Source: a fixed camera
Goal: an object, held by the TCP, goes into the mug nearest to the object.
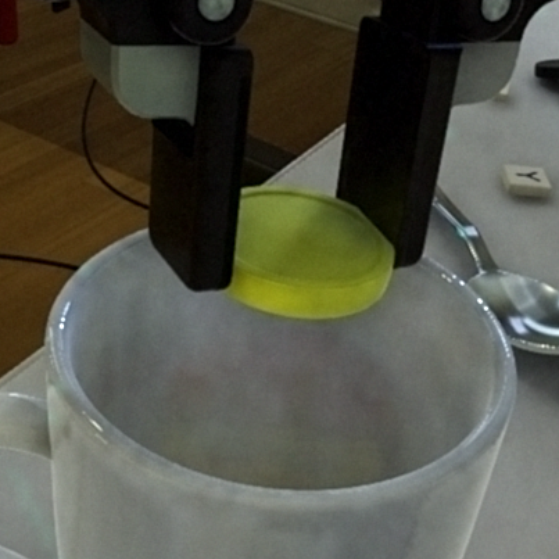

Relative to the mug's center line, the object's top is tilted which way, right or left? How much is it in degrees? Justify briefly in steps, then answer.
Leading end at [291, 262]
10 mm back along its center line: [302, 210]
If it were straight, that would be at [298, 210]
The difference has a component of 3.3 px right
At about 6.19 px/mm, that's 3.3 / 6.19 = 0.5 mm
Its top leans asin(0.5 / 10) = 3° that way, so its leading end points left
=> 3 deg right
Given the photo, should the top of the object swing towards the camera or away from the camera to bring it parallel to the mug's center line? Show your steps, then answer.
Leading end at [291, 262]
10 mm back along its center line: [302, 210]
If it were straight, that would be at [298, 210]
The difference has a component of 1.1 px away from the camera
At about 3.12 px/mm, that's 1.1 / 3.12 = 0.4 mm
Its top leans asin(0.4 / 10) = 2° that way, so its leading end points towards the camera
=> towards
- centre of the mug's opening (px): [284, 329]
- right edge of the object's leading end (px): [387, 280]
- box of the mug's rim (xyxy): [66, 218, 497, 488]
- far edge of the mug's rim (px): [299, 219]
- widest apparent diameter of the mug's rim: 436 px
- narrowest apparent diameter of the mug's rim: 266 px
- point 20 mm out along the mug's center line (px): [297, 232]
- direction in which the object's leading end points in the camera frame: [-0.15, 0.79, 0.59]
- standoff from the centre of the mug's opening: 13.7 mm
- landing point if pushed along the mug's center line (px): [282, 327]
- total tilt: 4 deg
